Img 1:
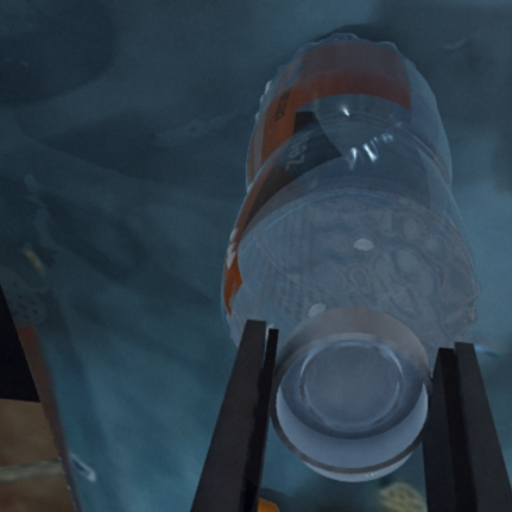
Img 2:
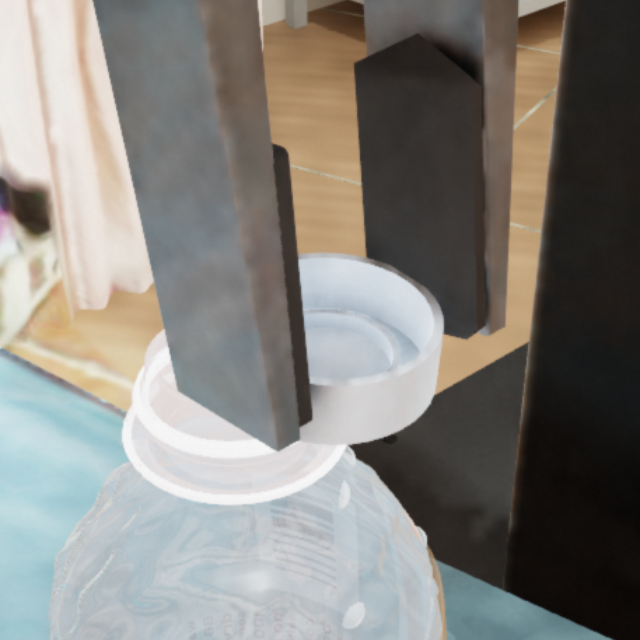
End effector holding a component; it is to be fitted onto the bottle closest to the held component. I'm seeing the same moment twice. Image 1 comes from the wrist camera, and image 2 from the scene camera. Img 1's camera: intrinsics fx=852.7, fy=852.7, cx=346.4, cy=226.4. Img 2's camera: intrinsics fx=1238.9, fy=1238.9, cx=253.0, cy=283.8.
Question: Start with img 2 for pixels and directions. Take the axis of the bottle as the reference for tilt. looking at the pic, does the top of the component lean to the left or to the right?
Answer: right
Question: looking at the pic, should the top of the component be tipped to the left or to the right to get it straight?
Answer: left
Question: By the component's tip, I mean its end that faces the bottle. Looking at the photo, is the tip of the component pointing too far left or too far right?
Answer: It's pointing too far left.
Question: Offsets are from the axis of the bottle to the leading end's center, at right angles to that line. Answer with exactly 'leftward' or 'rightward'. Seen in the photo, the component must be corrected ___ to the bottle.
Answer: leftward
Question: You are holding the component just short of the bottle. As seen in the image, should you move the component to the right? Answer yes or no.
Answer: No
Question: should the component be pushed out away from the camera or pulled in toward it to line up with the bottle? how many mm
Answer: pushed out away from the camera, 13.4 mm
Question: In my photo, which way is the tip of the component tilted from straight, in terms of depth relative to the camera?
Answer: Away from the camera
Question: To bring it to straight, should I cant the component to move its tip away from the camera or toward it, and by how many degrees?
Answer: Tip toward the camera, 3°
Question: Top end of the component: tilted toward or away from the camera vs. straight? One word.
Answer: toward
